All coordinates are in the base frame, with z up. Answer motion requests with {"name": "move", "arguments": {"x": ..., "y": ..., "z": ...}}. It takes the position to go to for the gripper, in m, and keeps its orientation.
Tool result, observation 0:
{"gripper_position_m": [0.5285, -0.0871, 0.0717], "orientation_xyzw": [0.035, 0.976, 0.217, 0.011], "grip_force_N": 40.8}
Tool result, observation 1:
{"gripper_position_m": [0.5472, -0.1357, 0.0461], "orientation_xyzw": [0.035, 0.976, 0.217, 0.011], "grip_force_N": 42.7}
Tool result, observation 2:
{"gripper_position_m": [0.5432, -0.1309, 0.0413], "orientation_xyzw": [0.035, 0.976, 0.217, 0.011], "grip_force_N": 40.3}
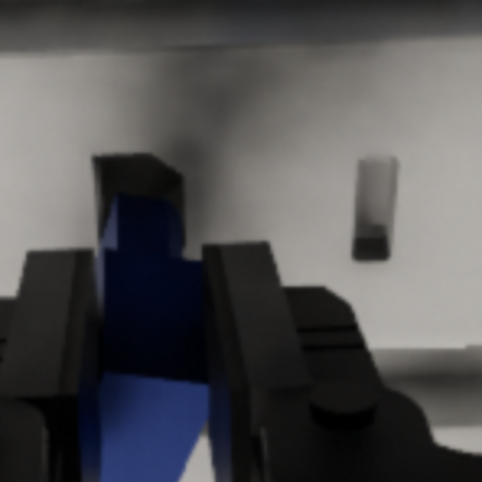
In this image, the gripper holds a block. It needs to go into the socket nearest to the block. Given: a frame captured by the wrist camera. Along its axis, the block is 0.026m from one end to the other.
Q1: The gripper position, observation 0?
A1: [0.5285, -0.0871, 0.0717]
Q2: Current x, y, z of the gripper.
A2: [0.5432, -0.1309, 0.0413]
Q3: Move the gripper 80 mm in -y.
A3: {"name": "move", "arguments": {"x": 0.5432, "y": -0.2109, "z": 0.0413}}
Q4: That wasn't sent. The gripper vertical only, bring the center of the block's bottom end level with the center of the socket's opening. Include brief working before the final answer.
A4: Now at [0.5432, -0.1309, 0.0413]
Move by [0.0000, 0.0000, -0.0012]
x: 0.5432 + 0.0000 = 0.5432
y: -0.1309 + 0.0000 = -0.1309
z: 0.0413 - 0.0012 = 0.0401
So: {"name": "move", "arguments": {"x": 0.5432, "y": -0.1309, "z": 0.0401}}
